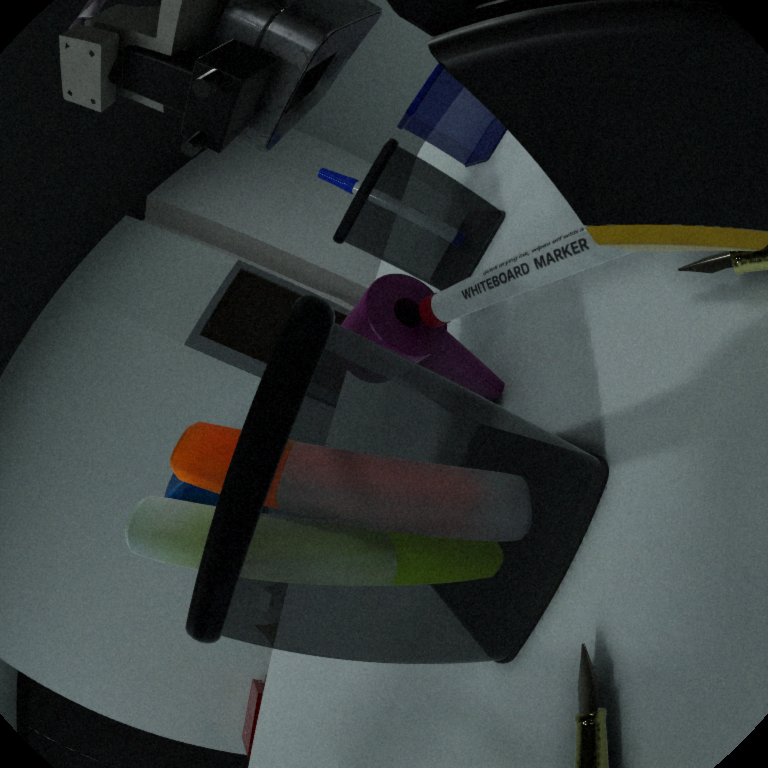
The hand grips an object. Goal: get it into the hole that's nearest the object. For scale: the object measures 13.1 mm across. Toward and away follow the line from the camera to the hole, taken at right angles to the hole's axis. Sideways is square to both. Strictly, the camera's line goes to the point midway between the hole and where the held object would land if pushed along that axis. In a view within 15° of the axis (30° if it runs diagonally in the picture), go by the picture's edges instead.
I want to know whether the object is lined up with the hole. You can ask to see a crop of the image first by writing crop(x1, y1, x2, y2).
crop(370, 230, 520, 380)
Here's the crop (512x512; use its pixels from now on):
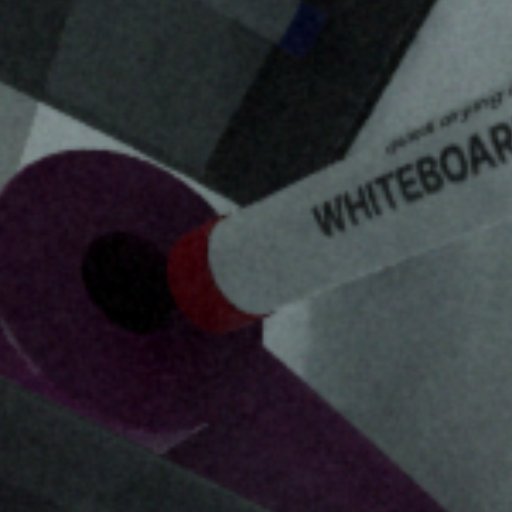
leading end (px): (207, 282)
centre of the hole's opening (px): (133, 281)
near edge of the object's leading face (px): (177, 309)
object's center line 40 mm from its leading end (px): (465, 170)
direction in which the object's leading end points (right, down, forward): [-0.54, 0.13, 0.83]
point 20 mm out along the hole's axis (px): (219, 202)
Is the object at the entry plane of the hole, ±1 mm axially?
no
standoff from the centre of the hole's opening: 6.0 mm
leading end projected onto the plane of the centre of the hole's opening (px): (182, 303)
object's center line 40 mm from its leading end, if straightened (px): (419, 108)
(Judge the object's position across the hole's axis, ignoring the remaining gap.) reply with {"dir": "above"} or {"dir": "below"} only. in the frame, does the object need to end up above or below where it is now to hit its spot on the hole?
{"dir": "above"}
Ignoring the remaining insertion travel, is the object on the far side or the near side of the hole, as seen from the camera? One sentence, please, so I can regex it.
It is on the far side.
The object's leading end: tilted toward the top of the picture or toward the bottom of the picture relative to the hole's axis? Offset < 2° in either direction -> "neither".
up
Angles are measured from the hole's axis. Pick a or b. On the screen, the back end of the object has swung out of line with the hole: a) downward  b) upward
a
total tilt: 10.8°
